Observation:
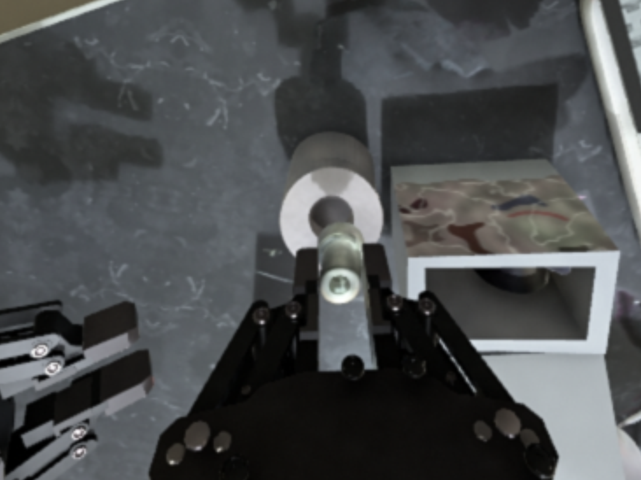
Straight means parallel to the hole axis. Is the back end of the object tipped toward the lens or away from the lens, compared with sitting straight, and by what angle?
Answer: Away from the lens, 13.0°

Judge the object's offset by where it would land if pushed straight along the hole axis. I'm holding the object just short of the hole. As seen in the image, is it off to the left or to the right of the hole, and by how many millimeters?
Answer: To the right, 2.5 mm

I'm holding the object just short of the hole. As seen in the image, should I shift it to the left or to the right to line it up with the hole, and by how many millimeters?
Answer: To the left, 2.5 mm

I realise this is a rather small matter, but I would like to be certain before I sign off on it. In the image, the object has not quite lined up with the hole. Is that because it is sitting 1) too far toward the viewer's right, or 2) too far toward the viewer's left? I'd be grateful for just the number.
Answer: 1

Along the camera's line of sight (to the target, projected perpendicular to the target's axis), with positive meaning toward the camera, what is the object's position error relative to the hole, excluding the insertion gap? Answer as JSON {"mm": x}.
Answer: {"mm": -3.0}

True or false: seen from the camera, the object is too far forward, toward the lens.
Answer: False
